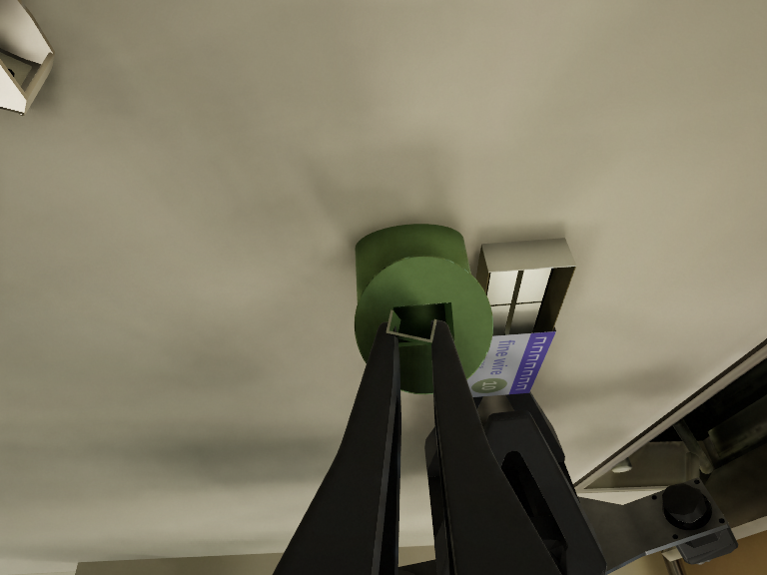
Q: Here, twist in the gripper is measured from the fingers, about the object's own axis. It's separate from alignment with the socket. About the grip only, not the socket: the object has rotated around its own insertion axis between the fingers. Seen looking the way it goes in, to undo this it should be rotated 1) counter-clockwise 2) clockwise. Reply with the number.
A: 1
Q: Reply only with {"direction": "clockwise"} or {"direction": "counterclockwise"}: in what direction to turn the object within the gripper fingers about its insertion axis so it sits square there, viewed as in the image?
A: {"direction": "counterclockwise"}
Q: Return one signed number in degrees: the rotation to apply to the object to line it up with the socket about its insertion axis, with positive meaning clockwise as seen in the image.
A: -17
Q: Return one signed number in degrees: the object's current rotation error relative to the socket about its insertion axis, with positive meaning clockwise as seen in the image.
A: 17
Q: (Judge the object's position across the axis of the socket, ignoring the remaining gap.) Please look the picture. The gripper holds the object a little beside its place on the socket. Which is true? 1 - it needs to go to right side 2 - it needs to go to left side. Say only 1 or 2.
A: 1
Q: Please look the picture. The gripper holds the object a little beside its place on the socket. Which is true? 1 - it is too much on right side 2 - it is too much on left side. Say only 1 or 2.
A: 2
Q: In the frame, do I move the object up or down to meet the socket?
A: up
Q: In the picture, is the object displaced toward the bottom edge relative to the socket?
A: Yes
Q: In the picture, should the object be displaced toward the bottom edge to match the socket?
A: No
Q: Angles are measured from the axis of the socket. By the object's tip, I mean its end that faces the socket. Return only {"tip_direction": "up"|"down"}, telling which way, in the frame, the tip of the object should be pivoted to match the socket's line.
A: {"tip_direction": "up"}
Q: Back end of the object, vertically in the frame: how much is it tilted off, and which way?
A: 5°, up
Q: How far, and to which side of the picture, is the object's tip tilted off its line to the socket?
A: 5° to the right
